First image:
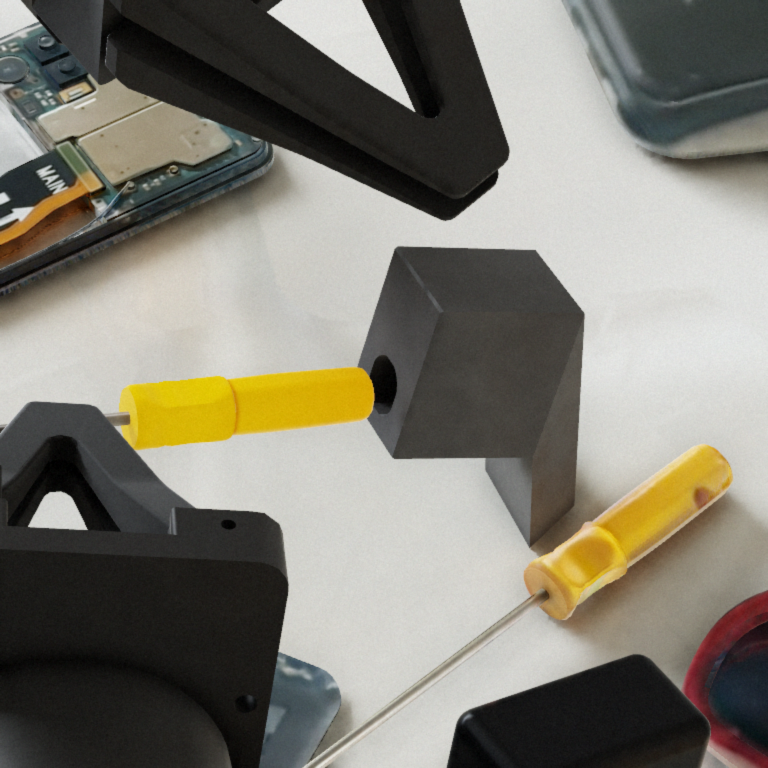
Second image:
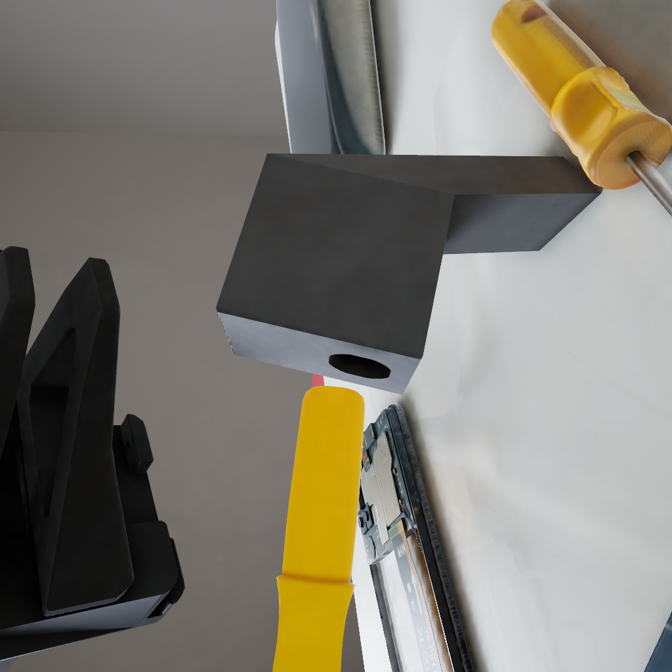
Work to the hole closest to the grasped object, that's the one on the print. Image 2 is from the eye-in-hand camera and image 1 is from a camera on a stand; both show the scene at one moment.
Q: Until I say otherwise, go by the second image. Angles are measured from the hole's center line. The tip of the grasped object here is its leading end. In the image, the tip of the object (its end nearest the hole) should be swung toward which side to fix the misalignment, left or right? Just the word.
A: right
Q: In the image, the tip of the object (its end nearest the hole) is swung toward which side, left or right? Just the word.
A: left
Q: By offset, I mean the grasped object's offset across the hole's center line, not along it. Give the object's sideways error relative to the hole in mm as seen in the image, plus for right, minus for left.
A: -3.3 mm
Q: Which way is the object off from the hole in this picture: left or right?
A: left
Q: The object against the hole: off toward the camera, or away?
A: toward the camera
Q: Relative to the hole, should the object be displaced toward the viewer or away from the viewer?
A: Away from the viewer
